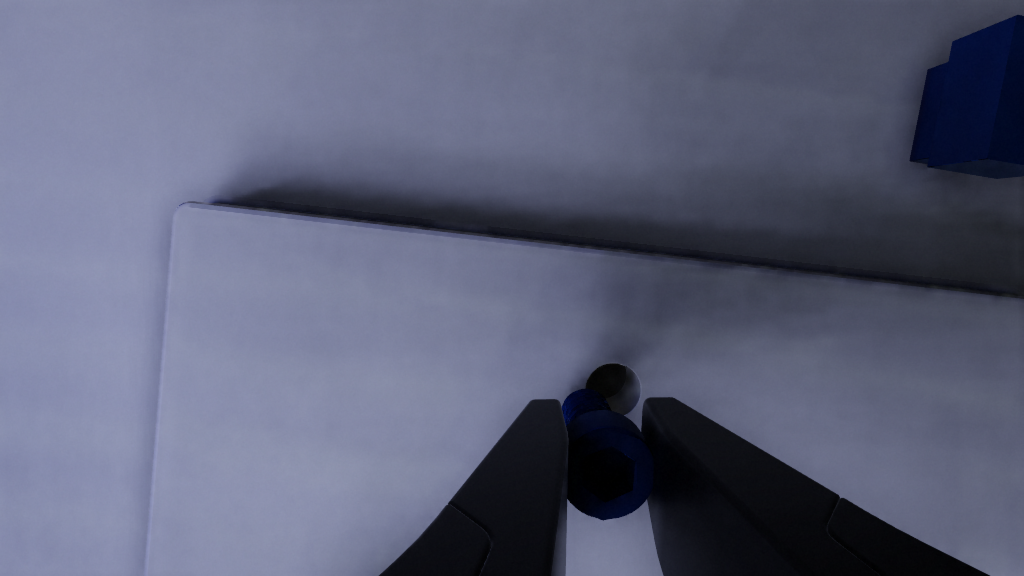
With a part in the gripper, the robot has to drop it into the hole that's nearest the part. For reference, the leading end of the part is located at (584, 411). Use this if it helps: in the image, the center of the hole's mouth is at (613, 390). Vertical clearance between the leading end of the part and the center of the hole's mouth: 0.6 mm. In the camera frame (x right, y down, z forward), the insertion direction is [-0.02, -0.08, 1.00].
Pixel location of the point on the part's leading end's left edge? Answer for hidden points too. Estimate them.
(560, 411)
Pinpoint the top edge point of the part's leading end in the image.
(585, 387)
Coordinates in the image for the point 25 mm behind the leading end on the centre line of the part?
(604, 464)
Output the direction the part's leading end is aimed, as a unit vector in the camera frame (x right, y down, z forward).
[-0.01, -0.12, 0.99]
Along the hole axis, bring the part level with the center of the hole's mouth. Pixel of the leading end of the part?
(584, 410)
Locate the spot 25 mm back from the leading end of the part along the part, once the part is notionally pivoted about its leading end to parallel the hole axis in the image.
(605, 456)
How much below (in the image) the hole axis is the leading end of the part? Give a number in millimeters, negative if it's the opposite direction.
3
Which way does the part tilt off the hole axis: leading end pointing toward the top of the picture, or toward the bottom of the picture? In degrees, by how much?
up, 3 deg
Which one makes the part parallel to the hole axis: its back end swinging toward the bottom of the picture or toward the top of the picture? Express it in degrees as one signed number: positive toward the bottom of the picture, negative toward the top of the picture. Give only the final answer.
-3
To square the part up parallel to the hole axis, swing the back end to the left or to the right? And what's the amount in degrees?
0 deg
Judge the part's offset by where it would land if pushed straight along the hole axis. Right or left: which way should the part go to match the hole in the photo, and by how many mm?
Right, 5 mm
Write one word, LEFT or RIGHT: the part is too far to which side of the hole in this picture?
LEFT
